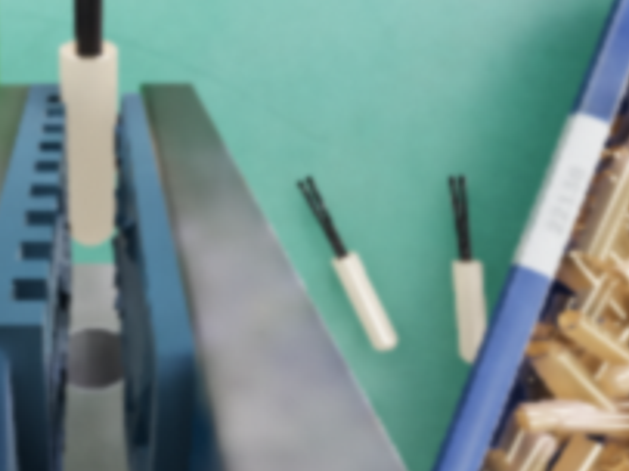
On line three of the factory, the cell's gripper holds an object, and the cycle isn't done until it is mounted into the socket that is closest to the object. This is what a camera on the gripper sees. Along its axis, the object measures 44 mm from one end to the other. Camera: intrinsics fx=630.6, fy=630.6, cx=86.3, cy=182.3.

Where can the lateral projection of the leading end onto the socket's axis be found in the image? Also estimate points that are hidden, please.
[88, 222]
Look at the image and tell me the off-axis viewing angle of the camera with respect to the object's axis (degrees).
53 degrees
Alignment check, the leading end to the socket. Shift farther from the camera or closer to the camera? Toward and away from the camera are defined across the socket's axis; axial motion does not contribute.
farther
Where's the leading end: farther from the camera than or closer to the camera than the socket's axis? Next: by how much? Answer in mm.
closer, 3 mm
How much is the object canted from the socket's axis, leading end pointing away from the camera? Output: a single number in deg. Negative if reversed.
1
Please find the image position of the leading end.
[90, 235]
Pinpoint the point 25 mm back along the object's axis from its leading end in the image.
[88, 30]
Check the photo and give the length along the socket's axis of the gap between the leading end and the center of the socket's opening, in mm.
23 mm
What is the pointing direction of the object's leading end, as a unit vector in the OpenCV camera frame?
[0.01, 0.85, 0.53]
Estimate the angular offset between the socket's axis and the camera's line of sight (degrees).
43 degrees
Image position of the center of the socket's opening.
[93, 357]
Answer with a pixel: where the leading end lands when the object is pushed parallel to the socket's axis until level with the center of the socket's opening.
[95, 372]
